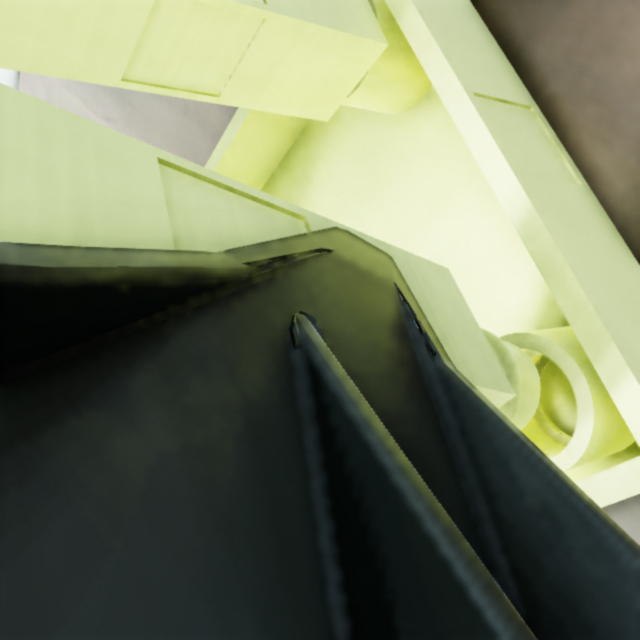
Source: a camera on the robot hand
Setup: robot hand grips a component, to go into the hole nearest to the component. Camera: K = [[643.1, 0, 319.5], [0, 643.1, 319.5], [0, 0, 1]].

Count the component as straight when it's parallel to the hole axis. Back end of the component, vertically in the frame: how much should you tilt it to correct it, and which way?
15°, down

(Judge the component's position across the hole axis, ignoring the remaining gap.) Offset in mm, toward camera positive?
-1.3 mm

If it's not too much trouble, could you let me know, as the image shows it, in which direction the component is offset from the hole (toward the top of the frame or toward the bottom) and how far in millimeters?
Toward the top of the frame, 4.1 mm

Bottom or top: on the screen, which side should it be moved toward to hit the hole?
bottom

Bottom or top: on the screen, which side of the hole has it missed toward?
top

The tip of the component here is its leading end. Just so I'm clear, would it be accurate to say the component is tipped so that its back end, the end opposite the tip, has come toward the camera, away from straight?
Yes

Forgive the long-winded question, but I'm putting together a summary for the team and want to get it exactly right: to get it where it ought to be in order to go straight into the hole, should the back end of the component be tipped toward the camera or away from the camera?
Away
